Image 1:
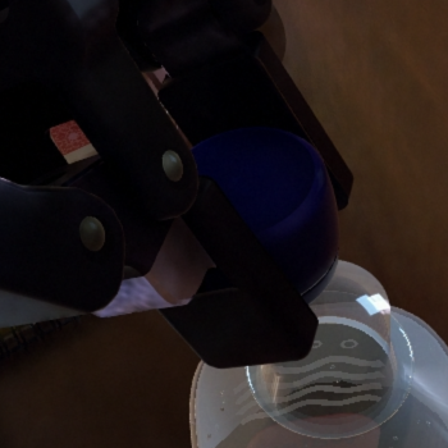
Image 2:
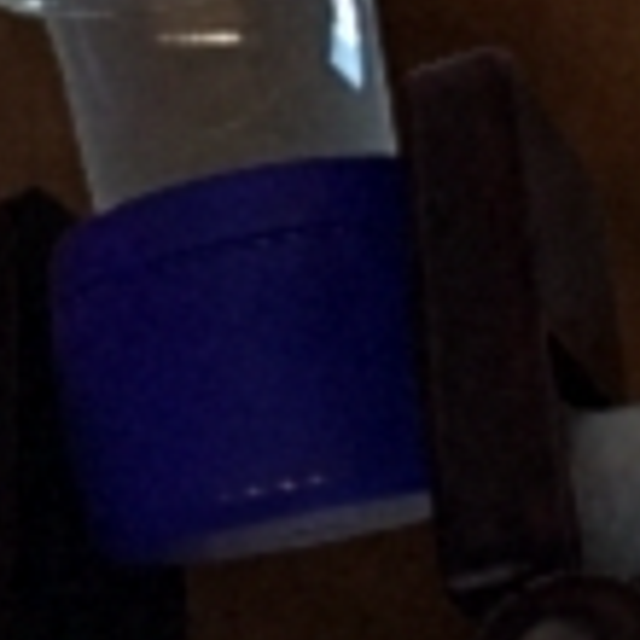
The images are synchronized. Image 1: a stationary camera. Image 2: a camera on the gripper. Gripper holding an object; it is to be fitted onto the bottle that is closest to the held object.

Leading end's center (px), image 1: (261, 263)
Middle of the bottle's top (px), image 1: (325, 309)
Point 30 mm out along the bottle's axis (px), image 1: (321, 202)
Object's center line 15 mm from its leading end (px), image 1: (245, 208)
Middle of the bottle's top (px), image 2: (246, 185)
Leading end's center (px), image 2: (253, 216)
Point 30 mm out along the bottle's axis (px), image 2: (323, 579)
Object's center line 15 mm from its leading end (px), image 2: (295, 430)
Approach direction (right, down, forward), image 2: [-0.18, -0.95, 0.25]
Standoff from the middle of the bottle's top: 4 mm
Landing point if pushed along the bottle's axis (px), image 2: (242, 160)
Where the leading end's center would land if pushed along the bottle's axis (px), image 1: (263, 275)
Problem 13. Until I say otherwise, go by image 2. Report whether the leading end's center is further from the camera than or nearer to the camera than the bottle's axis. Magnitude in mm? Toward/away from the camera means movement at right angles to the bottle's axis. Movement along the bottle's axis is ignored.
14 mm nearer
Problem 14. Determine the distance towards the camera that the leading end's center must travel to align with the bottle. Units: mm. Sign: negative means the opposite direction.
-14
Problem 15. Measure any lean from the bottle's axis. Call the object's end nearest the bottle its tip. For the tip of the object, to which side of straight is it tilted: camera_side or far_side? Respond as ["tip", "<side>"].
["tip", "far_side"]
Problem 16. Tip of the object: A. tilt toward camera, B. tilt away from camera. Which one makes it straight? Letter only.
A
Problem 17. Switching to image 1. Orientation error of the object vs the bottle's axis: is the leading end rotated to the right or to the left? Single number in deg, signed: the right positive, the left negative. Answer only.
5
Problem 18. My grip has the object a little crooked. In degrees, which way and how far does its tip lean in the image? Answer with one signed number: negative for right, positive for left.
-5°
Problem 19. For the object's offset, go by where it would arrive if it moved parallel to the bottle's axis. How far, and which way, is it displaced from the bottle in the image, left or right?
11 mm left
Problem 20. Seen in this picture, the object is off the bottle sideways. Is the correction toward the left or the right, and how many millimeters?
Toward the right, 11 mm
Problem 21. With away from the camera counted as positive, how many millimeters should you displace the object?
-9 mm
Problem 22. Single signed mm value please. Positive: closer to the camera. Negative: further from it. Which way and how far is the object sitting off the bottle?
-9
